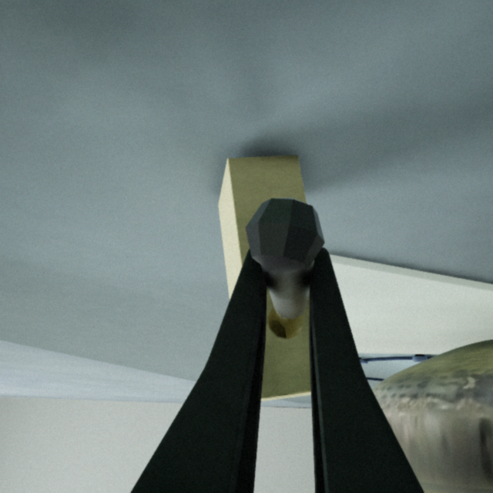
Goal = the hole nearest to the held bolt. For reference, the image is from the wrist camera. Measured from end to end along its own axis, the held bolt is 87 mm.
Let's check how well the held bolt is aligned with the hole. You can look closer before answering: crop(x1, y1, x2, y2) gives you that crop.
crop(230, 230, 360, 360)
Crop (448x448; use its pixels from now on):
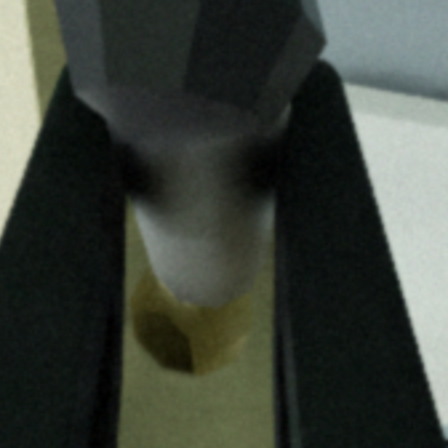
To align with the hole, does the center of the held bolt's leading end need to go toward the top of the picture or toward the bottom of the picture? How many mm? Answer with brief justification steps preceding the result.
Leading end at (208, 249), hole at (192, 312)
Gap along the axis ≈ 18.2 mm
Pushed straight in, it lands at (170, 289)
Its miss has a component of 23.2 px toward the top of the picture
Scale that way ≈ 9.55 px/mm
Offset = 23.2 / 9.55 = 2.4 mm
Answer: down, 2.4 mm
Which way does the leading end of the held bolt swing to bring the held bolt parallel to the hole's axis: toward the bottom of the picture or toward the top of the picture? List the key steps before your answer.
Leading end at (208, 249)
50 mm back along its center line: (198, 139)
If it were straight, that would be at (366, 79)
The difference has a component of 60.3 px toward the bottom of the picture
At about 14.27 px/mm, that's 60.3 / 14.27 = 4.2 mm
Its tail end leans asin(4.2 / 50) = 5° that way, so its leading end points toward the top of the picture
Answer: down
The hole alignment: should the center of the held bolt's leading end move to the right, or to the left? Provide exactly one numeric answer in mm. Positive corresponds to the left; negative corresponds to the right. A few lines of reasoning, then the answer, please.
Leading end at (208, 249), hole at (192, 312)
Gap along the axis ≈ 18.2 mm
Pushed straight in, it lands at (170, 289)
Its miss has a component of 21.3 px to the left
Scale that way ≈ 9.48 px/mm
Offset = 21.3 / 9.48 = 2.2 mm
Answer: -2.2
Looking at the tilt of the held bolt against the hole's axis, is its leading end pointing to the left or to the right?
right
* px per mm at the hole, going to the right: 9.5
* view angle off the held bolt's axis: 8 degrees
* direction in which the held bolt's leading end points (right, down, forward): [0.10, 0.25, 0.96]
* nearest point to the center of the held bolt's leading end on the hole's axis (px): (232, 275)
